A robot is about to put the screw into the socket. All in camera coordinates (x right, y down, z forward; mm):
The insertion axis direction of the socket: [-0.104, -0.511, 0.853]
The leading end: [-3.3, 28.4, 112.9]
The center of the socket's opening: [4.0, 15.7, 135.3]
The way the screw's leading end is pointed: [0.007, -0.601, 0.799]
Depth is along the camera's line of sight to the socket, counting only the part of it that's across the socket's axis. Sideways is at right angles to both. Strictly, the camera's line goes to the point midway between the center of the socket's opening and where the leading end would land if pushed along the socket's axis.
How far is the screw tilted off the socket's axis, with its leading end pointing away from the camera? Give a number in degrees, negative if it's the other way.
-5
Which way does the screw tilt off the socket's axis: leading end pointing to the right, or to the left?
Right
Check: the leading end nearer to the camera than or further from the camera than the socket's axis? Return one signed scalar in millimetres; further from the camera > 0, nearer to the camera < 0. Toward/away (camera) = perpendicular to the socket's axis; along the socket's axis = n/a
-1.9
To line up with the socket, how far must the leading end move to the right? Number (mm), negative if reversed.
9.8
